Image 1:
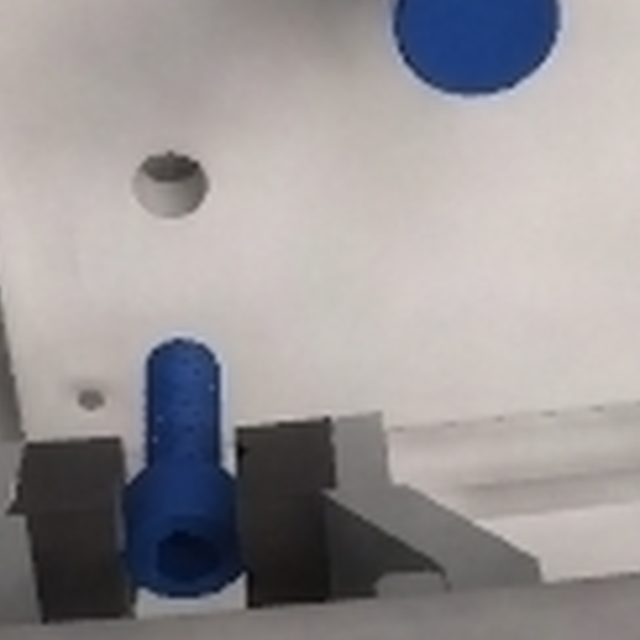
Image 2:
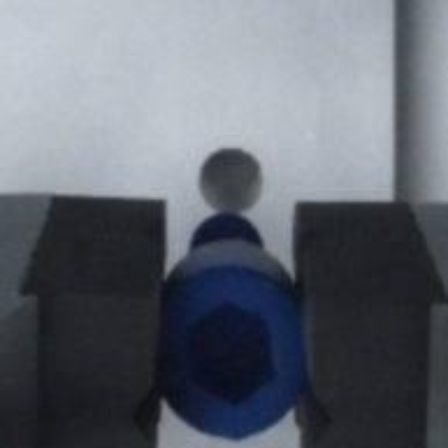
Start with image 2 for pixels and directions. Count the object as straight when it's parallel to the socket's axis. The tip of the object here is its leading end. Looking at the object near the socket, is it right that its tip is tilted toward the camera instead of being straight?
No

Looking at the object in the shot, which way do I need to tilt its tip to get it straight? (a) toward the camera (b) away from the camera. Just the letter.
a

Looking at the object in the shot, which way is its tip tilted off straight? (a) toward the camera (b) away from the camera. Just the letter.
b

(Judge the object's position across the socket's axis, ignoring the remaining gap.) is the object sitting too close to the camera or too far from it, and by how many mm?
too close to the camera, 3 mm

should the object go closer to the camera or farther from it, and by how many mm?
farther from the camera, 3 mm

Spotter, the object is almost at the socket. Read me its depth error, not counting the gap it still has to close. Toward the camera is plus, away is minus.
+3 mm

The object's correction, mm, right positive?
1 mm

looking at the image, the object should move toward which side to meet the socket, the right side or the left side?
the right side

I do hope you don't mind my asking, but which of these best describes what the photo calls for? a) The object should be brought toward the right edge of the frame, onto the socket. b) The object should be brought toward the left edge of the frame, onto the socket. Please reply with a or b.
a
